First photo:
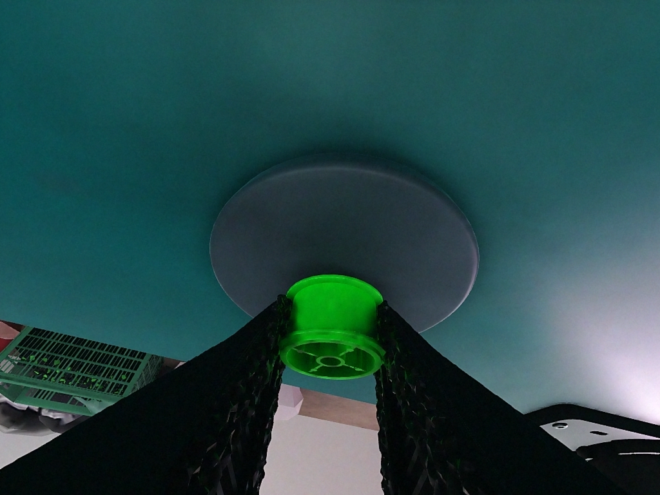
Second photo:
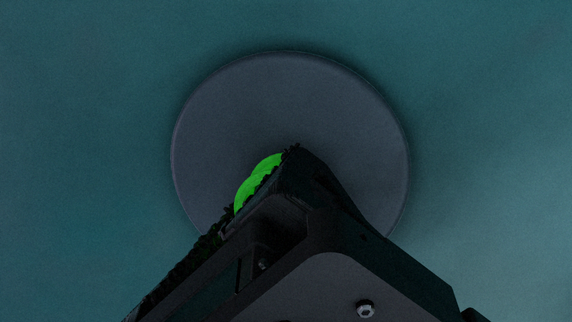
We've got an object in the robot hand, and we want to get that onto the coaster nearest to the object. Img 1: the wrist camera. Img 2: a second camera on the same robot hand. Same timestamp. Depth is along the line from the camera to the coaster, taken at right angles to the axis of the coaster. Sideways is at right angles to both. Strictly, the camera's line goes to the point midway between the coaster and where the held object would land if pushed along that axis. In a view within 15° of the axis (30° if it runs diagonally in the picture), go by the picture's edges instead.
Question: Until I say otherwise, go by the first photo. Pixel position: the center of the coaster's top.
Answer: [339, 288]

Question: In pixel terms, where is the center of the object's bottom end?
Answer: [334, 300]

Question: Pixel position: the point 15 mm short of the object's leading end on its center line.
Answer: [331, 340]

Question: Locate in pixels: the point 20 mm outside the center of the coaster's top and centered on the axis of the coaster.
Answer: [335, 335]

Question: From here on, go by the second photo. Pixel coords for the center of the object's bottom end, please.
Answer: [290, 191]

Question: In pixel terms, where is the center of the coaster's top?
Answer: [284, 177]

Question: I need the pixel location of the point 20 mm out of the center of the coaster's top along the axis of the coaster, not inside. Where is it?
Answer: [274, 198]

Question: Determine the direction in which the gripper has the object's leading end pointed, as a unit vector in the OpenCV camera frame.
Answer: [0.23, -0.34, 0.91]

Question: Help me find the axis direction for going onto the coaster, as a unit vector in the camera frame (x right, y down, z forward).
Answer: [0.18, -0.37, 0.91]

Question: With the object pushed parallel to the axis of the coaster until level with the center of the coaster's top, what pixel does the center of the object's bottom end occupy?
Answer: [294, 182]

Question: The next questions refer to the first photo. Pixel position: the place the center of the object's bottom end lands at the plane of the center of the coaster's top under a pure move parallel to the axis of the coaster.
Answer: [336, 280]

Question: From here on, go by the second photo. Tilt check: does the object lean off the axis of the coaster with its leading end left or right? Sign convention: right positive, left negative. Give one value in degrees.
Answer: +3

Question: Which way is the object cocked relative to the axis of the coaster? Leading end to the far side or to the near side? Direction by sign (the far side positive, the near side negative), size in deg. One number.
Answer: +1

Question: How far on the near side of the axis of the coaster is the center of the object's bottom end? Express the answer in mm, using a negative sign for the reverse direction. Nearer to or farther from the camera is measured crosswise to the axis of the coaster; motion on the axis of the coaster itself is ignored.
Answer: -0.4
